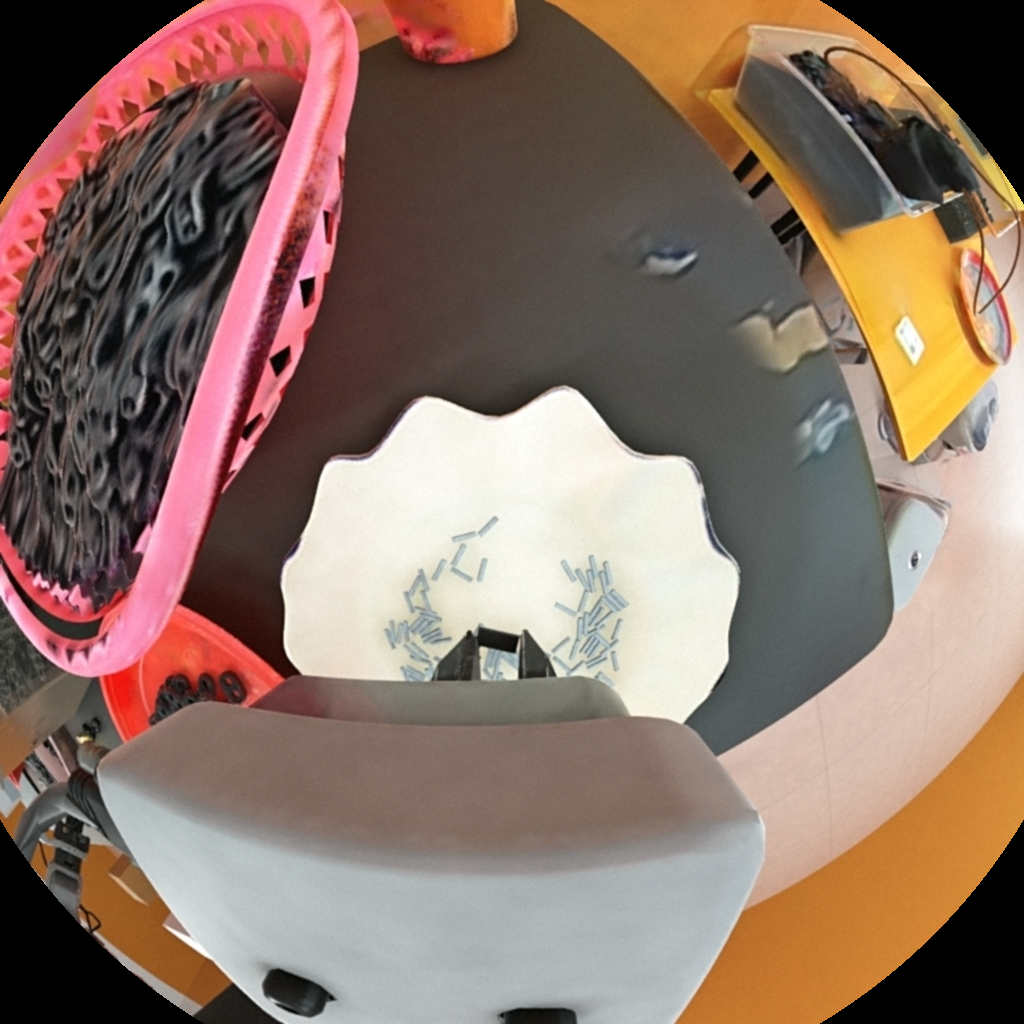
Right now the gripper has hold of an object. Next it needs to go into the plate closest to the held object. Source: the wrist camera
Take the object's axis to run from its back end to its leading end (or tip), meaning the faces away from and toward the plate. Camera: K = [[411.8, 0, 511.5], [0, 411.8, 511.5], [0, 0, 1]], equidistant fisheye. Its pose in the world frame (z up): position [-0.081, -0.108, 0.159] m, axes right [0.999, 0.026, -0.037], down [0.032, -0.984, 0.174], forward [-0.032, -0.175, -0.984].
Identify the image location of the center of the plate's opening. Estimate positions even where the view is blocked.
[504, 647]
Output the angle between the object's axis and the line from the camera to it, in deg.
20.6°
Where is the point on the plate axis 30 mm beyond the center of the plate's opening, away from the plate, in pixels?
[499, 689]
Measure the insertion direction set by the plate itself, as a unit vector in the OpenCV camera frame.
[0.04, -0.17, 0.98]
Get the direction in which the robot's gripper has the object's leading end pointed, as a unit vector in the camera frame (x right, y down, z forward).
[0.02, -0.05, 1.00]
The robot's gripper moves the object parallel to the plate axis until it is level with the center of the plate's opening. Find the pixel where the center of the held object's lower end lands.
[500, 622]
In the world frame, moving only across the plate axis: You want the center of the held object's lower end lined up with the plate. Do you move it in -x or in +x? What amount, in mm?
+x, 1.8 mm
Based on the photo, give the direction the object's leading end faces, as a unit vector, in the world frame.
[-0.02, -0.13, -0.99]
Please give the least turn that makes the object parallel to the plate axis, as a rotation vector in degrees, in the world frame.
[7, -1, 0]
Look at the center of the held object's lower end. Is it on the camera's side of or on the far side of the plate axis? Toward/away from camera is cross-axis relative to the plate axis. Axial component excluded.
camera's side
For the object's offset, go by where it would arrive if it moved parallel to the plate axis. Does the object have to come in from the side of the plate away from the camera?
No
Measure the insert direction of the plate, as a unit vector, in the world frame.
[0.00, 0.00, -1.00]
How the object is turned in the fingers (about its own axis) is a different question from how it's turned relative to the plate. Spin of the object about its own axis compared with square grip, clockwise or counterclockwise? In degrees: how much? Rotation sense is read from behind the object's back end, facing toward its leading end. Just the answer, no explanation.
clockwise, 16.5°
